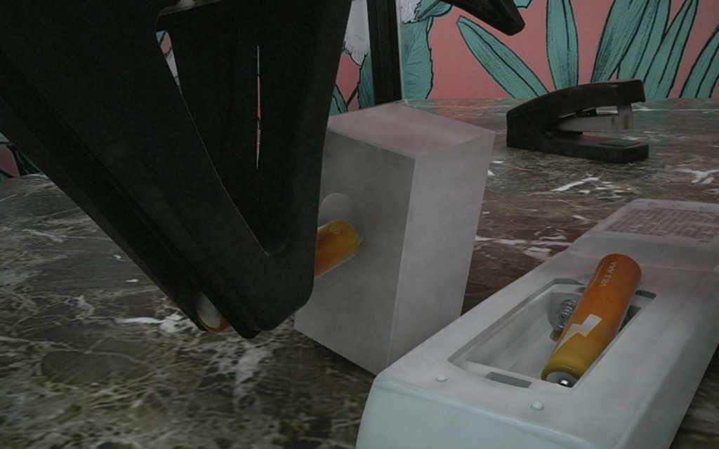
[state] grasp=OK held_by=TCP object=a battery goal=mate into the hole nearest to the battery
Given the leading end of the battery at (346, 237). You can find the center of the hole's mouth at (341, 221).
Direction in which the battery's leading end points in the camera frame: [0.61, -0.32, 0.72]

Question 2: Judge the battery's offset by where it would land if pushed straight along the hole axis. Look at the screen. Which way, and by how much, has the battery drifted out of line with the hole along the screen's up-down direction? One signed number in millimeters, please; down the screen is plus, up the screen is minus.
+4.0 mm

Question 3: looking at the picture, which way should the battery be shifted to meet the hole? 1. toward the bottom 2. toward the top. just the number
2
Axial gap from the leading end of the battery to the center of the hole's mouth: 1.9 mm
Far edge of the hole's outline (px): (322, 230)
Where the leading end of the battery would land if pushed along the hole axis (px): (351, 235)
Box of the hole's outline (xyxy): [319, 192, 364, 249]

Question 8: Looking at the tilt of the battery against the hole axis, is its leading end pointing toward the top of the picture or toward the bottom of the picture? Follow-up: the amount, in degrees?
3° up

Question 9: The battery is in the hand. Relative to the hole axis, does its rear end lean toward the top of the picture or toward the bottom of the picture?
Down
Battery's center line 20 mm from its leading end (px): (290, 266)

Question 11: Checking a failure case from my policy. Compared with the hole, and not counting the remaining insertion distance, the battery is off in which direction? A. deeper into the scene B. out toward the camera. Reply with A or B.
B

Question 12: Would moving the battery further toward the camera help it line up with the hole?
No
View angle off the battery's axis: 45°
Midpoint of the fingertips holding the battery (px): (244, 307)
